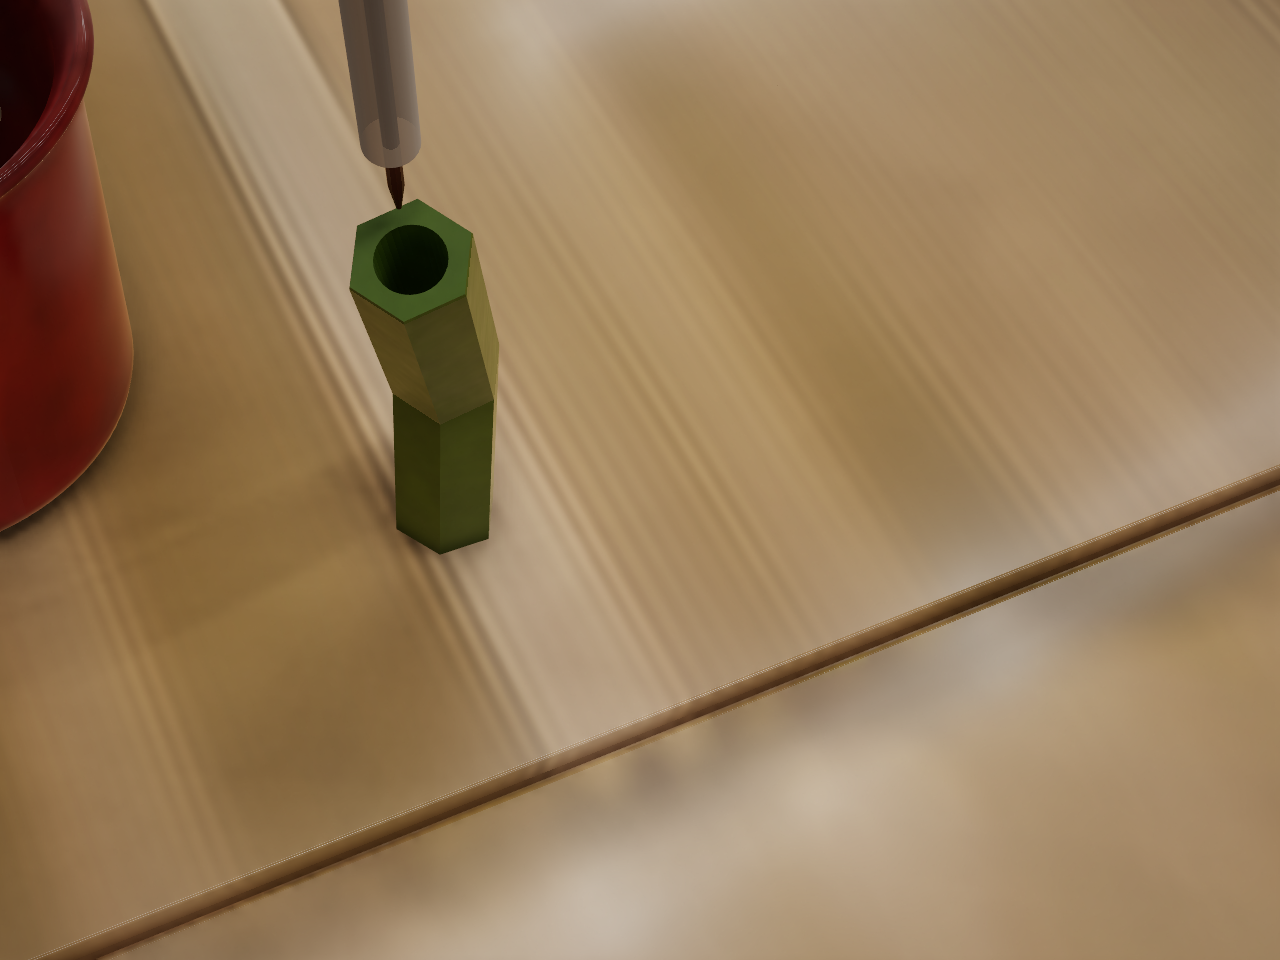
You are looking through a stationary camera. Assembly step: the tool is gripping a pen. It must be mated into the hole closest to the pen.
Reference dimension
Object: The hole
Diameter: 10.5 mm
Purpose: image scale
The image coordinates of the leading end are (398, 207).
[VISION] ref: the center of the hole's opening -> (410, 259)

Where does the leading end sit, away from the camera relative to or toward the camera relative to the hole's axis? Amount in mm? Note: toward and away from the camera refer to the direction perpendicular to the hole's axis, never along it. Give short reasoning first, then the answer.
Leading end at (398, 207), hole at (410, 259)
Gap along the axis ≈ 2.6 mm
Pushed straight in, it lands at (401, 214)
Its miss has a component of 45.4 px away from the camera
Scale that way ≈ 6.58 px/mm
Offset = 45.4 / 6.58 = 6.9 mm
Answer: away, 6.9 mm
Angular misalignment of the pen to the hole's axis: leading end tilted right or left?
left
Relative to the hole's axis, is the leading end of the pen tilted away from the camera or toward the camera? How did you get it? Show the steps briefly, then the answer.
If it were straight, the pen would be seen about 26° from end-on
It's seen about 32° from end-on
Its tail end leans 32 - 26 = 6° away from the camera, so its leading end points toward the camera
Answer: toward
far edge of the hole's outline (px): (400, 226)
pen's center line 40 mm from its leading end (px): (376, 29)
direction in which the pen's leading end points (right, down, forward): [-0.05, 0.40, 0.91]
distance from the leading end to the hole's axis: 6.9 mm
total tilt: 8°
